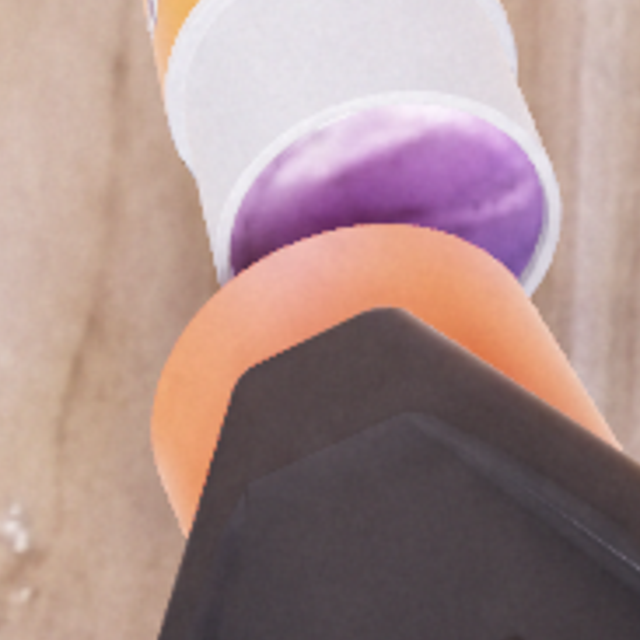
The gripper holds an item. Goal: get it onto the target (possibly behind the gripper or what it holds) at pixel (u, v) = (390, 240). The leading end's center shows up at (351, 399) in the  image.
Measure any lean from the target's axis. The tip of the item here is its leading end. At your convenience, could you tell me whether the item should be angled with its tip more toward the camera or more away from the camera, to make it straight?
Toward
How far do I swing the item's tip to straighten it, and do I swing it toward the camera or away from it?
4°, toward the camera
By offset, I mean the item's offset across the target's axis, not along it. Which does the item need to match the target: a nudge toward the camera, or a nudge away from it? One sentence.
It needs a nudge toward the camera.
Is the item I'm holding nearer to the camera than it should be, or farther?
It's farther than it should be.
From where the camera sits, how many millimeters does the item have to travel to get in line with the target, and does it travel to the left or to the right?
6 mm, to the right
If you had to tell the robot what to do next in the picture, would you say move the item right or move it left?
I'd say move it right.
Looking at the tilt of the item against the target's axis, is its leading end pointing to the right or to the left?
left
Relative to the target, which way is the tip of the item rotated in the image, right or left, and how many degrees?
Left, 8 degrees
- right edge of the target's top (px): (561, 191)
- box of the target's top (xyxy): [217, 96, 562, 373]
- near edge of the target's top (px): (352, 100)
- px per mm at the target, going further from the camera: 11.2
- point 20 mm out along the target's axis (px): (450, 431)
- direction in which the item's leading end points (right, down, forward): [-0.31, -0.51, 0.80]
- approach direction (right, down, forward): [-0.20, -0.61, 0.77]
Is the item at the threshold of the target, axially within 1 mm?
no
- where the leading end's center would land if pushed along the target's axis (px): (321, 289)
